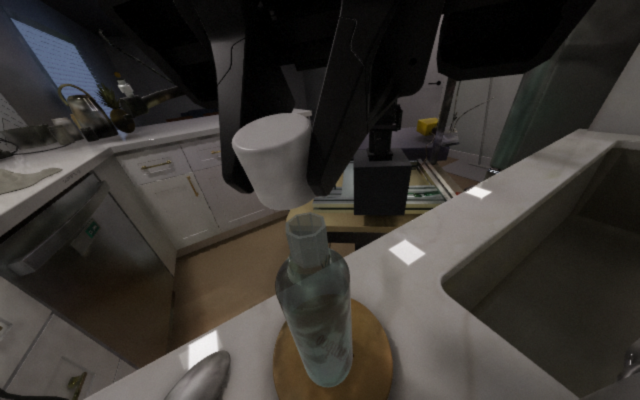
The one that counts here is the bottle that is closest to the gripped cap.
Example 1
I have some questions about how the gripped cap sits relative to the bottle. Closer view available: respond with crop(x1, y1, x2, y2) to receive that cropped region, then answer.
crop(150, 60, 400, 310)
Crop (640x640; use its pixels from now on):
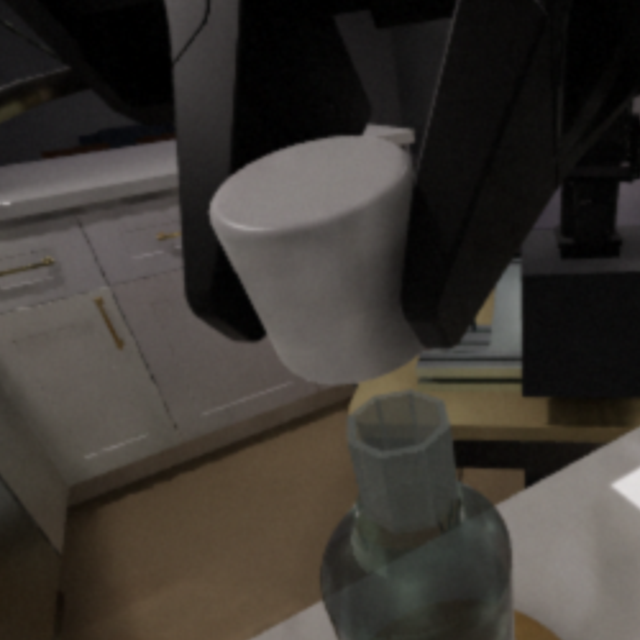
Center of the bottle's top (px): x=397, y=420
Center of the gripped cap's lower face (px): x=359, y=322
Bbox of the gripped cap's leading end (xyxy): [277, 272, 442, 386]
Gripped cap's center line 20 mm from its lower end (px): x=312, y=186
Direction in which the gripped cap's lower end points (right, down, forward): [0.15, 0.69, 0.70]
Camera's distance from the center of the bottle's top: 8.4 cm
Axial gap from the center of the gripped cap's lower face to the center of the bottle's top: 21 mm
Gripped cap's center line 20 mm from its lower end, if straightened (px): x=329, y=170
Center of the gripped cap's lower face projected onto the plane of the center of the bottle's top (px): x=382, y=438
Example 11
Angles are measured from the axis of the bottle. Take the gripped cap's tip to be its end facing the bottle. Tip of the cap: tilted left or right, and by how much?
Right by 5.9°
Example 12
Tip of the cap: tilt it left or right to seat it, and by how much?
Left by 5.9°
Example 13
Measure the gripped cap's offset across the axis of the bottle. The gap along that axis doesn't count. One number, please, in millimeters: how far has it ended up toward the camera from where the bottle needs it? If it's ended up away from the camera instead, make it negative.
+4 mm
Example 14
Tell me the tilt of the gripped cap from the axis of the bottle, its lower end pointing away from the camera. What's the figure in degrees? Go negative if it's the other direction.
12.9
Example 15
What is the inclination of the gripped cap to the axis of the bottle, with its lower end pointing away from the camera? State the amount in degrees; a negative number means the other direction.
12.9
